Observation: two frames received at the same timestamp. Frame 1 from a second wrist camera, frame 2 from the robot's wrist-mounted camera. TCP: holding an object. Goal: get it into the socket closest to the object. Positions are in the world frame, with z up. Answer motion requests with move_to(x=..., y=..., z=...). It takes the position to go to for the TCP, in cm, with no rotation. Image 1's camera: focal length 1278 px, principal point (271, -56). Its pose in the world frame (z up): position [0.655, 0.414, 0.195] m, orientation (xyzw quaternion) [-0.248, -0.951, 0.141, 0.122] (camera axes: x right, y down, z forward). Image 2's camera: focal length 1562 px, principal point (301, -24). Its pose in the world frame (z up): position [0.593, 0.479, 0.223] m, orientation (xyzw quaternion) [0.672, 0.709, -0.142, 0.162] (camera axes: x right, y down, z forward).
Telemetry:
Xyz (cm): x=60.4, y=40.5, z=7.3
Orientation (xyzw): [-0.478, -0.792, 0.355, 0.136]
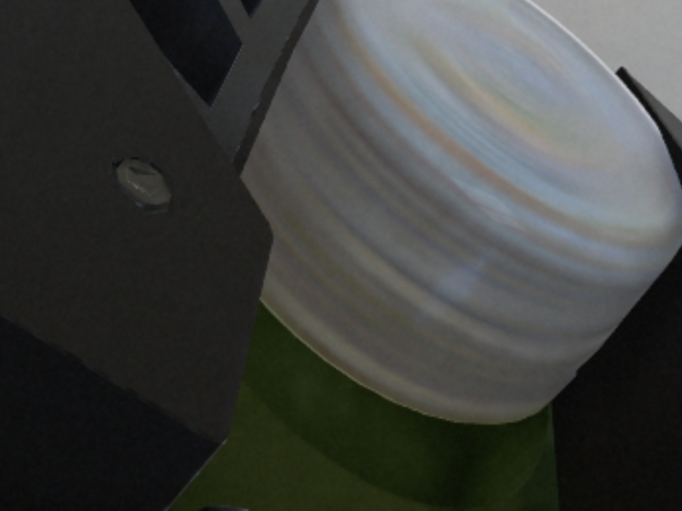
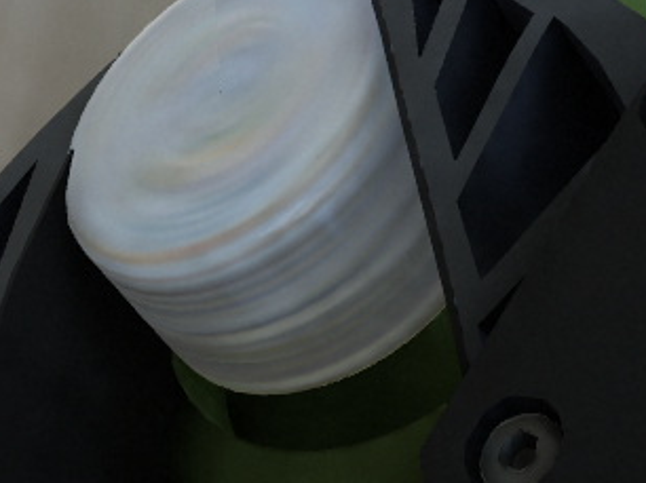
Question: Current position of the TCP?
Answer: x=60.4, y=40.5, z=7.3
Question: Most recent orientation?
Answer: [-0.478, -0.792, 0.355, 0.136]
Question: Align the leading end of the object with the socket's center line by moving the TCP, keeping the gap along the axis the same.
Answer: move_to(x=60.5, y=40.7, z=7.4)
